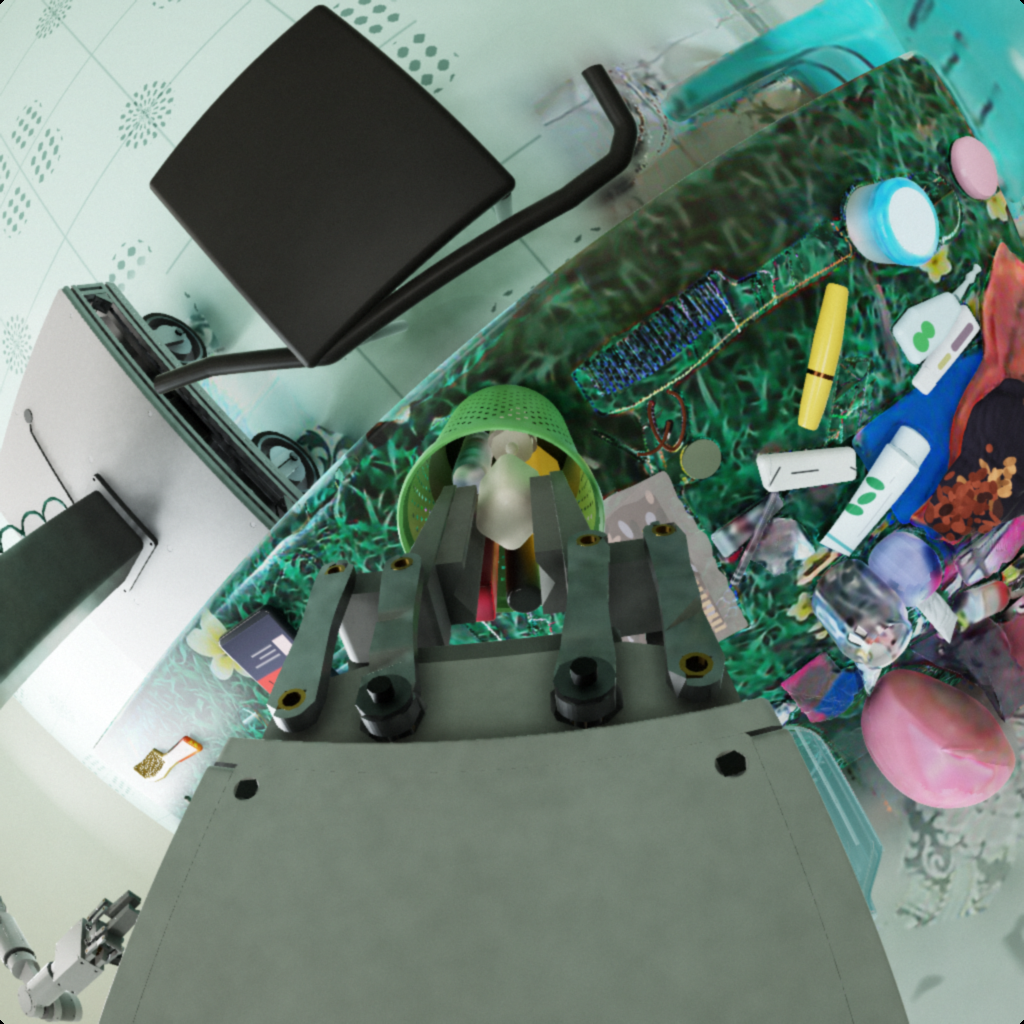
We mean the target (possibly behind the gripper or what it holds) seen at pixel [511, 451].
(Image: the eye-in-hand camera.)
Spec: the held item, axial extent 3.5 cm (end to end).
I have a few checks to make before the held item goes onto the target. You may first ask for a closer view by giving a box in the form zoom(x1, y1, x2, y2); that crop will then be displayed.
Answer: zoom(460, 440, 560, 540)
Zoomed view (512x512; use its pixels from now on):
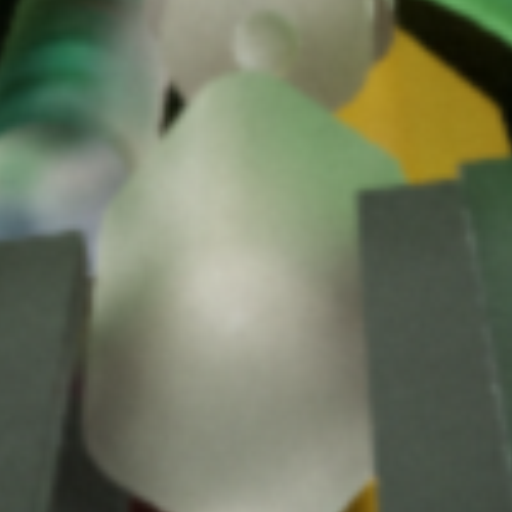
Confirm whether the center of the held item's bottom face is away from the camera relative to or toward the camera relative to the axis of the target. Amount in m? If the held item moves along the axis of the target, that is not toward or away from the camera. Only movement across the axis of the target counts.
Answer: 0.0018 m away
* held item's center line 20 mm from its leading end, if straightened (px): [250, 311]
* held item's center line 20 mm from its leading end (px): [252, 330]
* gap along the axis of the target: 0.0365 m
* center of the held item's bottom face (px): [254, 213]
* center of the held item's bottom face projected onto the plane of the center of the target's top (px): [260, 74]
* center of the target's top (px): [265, 56]
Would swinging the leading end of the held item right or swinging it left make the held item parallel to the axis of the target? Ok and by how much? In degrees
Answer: 0.7° right
